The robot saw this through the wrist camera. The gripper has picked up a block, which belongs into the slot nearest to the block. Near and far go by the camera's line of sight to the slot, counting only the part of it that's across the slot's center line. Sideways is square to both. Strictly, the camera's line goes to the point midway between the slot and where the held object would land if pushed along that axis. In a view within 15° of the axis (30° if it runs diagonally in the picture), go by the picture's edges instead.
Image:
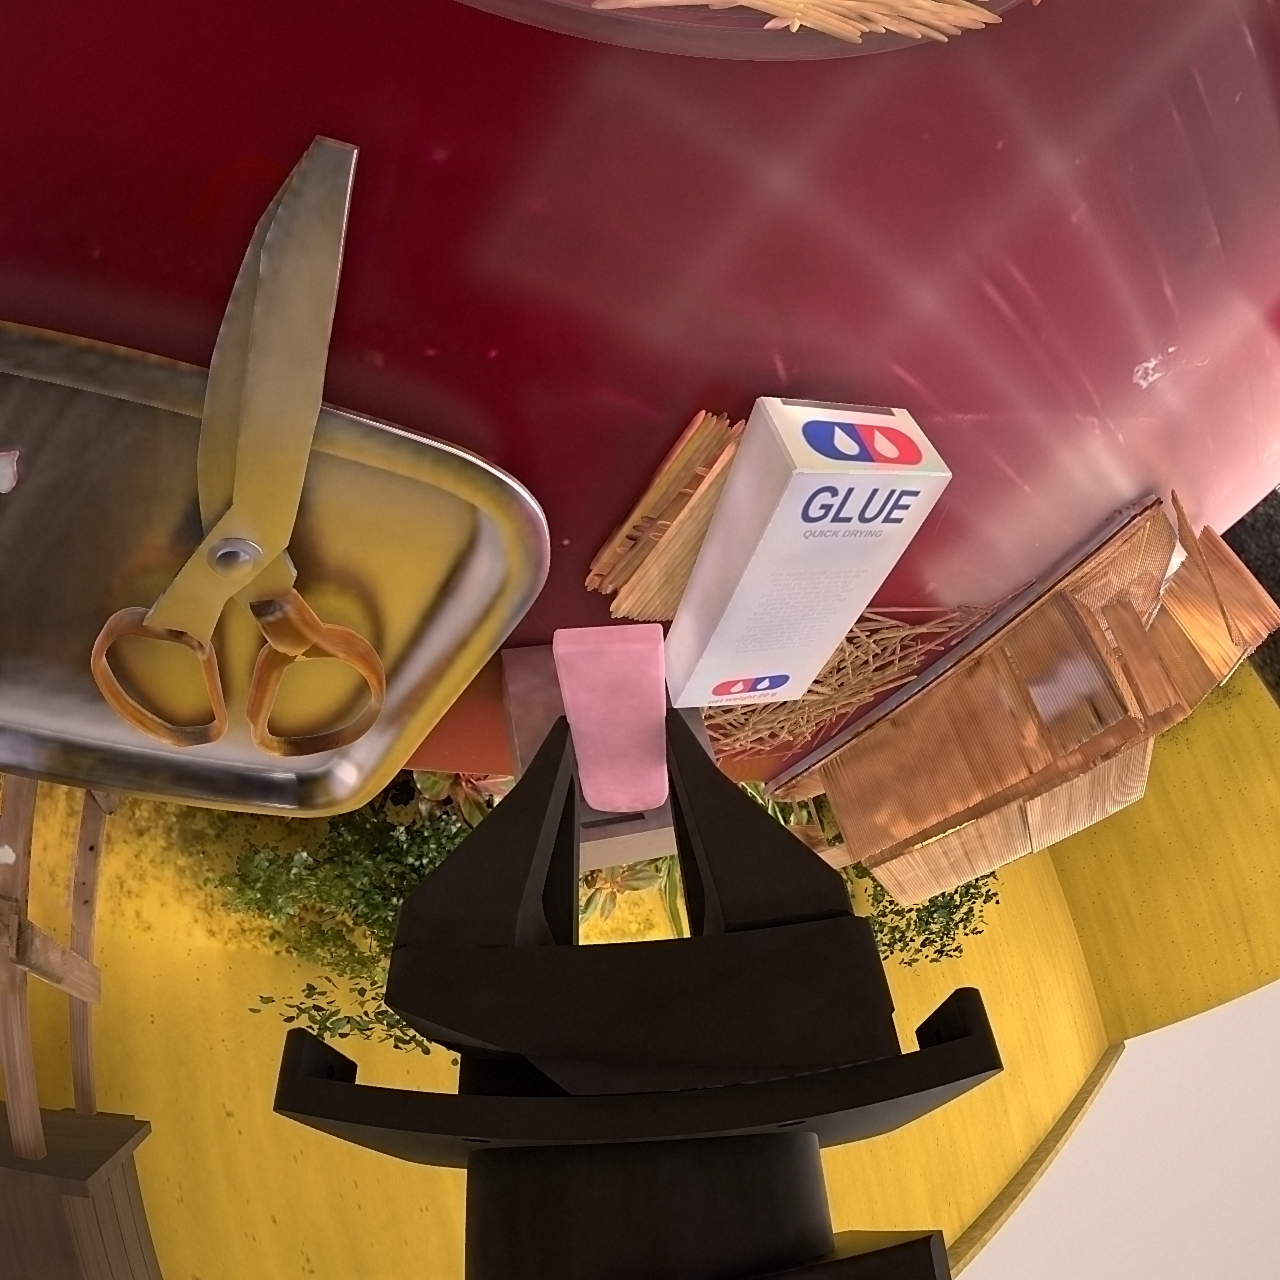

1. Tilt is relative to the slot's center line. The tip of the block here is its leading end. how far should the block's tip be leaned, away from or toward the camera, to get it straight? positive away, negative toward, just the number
+7°
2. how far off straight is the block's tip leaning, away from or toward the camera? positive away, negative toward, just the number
-7°
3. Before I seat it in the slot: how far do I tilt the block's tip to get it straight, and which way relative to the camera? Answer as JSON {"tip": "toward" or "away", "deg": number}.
{"tip": "away", "deg": 7}
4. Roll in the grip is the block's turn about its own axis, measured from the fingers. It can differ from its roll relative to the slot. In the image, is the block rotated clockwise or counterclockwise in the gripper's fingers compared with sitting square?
clockwise
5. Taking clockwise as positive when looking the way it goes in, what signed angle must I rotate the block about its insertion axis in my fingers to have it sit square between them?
-2°
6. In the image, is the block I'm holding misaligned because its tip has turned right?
Yes
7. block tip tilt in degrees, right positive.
17
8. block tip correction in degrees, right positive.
-17
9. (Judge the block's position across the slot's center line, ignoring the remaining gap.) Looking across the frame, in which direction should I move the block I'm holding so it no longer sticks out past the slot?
To the left.
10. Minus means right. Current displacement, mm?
-1 mm
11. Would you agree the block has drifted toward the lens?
No
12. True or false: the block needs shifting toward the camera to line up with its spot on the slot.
True
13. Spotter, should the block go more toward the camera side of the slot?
Yes
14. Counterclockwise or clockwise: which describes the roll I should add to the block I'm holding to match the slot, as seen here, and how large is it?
Counterclockwise, 13°.
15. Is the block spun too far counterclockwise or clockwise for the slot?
Clockwise
